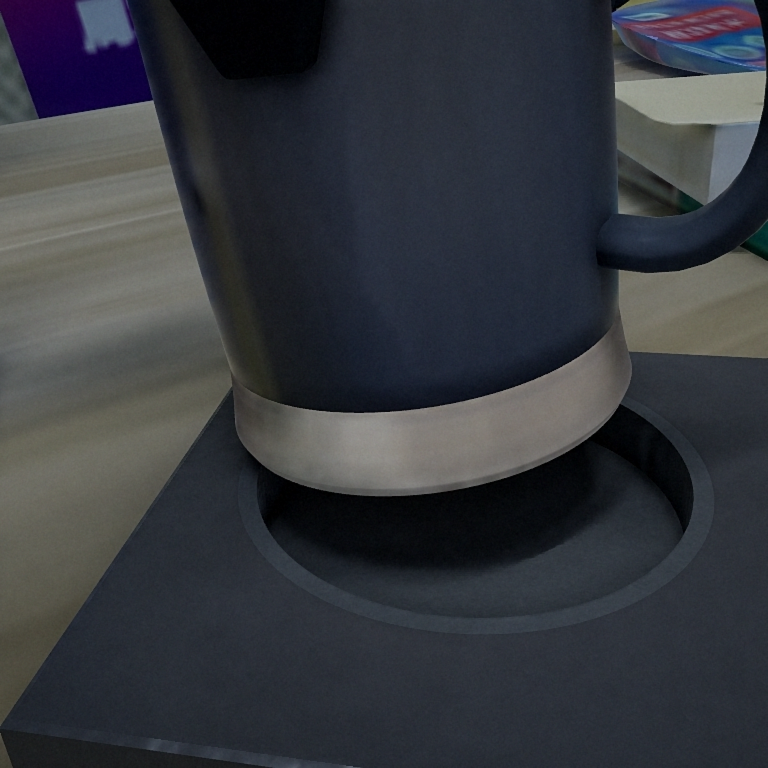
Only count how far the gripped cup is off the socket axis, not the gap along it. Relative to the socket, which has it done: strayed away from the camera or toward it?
away

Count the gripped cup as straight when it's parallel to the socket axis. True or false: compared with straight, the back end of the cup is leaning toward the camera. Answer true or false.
false

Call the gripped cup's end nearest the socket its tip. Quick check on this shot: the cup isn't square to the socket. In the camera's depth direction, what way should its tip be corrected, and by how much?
Away from the camera, 2°

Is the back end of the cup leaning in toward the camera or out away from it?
away

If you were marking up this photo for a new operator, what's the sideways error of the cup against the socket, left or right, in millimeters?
Left, 8.0 mm

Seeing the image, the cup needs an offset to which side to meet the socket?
The right

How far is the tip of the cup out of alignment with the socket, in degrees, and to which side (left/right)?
7 degrees, right

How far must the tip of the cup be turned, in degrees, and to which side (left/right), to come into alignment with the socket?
7 degrees, left
